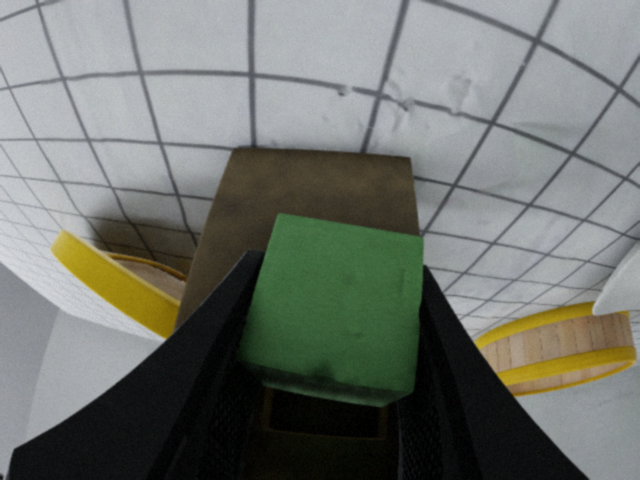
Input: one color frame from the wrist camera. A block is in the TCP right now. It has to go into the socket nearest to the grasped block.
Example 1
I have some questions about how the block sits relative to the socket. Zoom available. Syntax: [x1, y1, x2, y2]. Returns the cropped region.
[140, 110, 510, 480]
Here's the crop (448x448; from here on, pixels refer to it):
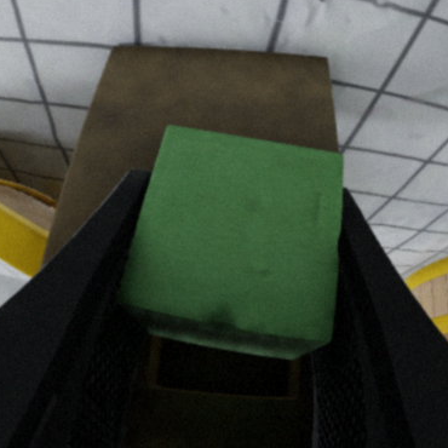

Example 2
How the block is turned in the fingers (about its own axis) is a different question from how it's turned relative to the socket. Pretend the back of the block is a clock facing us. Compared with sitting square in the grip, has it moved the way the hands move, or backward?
It has moved the way the hands move, 5°.

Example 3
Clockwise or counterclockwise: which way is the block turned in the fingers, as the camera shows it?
clockwise

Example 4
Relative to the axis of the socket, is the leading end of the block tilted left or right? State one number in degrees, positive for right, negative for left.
-1

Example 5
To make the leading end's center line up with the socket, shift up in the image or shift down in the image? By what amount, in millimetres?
10 mm down

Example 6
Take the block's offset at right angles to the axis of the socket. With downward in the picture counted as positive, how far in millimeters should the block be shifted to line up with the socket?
+10 mm

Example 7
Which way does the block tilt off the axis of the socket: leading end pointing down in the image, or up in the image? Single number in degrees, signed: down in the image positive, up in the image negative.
1

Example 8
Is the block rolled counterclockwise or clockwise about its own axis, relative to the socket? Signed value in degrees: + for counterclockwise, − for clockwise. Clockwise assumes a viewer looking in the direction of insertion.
-6

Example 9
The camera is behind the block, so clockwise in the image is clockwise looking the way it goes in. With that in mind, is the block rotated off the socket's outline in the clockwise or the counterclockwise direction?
It's rotated off in the clockwise direction.
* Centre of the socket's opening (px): (228, 320)
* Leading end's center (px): (234, 278)
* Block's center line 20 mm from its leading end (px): (238, 248)
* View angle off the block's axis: 17 degrees
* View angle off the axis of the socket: 9 degrees

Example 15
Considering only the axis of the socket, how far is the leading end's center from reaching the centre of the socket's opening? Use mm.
Hard to tell when looking along the axis: about 0 to 9 mm. A look from the side would settle it.
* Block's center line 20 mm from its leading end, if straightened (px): (237, 250)
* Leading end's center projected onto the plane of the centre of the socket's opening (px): (234, 278)
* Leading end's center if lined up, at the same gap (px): (228, 320)
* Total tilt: 1 degree
